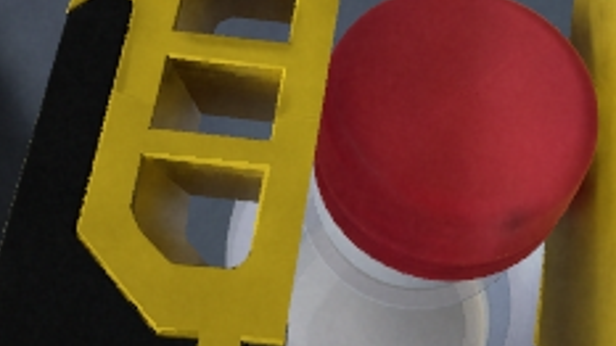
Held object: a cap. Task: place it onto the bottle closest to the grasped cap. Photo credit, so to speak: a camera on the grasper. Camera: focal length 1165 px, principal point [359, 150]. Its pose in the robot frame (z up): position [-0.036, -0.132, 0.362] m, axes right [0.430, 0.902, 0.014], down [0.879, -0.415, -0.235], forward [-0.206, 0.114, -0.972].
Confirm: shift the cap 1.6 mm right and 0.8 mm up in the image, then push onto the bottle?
No. That move goes the wrong way. Tilt the cap's upper end 5° left and 15° down in the image, pivoting on its lower end. Move the cap 1.6 mm left and 0.8 mm up in the image. Then guide it straight on.
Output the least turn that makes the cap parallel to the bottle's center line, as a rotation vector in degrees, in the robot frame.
[11, 11, 0]
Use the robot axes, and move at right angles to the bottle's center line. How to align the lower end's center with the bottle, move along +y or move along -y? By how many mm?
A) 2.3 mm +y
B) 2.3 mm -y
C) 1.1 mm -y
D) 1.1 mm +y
C
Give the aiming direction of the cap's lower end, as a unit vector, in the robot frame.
[0.20, -0.19, -0.96]
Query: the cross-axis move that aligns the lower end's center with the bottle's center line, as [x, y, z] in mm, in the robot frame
[-1.4, -1.1, 0.0]
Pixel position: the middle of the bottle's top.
[424, 167]
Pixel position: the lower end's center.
[440, 163]
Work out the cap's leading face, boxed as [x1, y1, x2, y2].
[312, 56, 566, 282]
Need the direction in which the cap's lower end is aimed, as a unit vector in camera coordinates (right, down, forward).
[-0.10, 0.48, 0.87]
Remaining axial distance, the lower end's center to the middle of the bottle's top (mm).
Unclear from nearly end-on: roughly 0 to 14 mm. A side view would settle it.
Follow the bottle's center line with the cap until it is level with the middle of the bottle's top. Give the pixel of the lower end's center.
[436, 173]
